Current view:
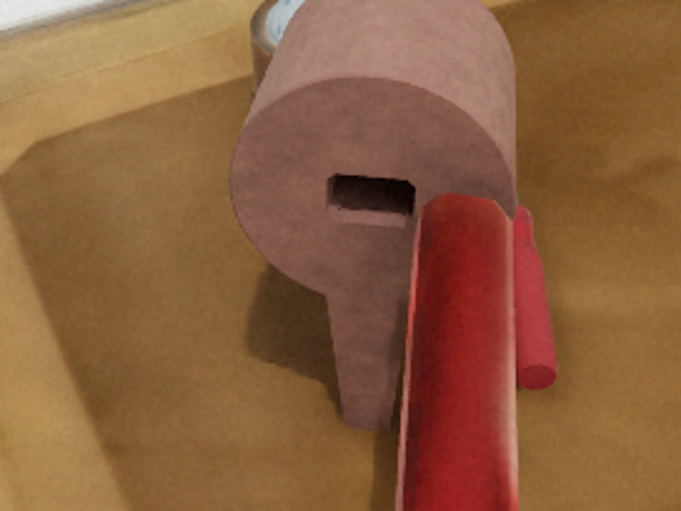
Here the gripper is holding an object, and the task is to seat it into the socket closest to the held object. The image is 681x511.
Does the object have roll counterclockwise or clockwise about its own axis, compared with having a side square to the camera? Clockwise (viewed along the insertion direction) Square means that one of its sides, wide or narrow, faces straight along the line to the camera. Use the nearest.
clockwise
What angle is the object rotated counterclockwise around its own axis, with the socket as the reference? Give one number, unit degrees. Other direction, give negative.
-7
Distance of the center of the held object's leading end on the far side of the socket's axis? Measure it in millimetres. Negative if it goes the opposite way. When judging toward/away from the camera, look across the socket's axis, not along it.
-8.3
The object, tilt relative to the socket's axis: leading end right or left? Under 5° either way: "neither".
neither
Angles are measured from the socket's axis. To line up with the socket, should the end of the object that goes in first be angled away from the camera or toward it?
away
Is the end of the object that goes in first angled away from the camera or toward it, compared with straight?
toward
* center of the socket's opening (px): (370, 201)
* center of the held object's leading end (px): (463, 211)
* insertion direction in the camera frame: [-0.01, -0.62, 0.79]
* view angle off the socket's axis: 38°
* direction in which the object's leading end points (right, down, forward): [-0.01, -0.70, 0.71]
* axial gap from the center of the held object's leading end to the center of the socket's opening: 9.8 mm
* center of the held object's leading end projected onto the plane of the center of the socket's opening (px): (465, 185)
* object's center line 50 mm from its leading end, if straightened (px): (454, 372)
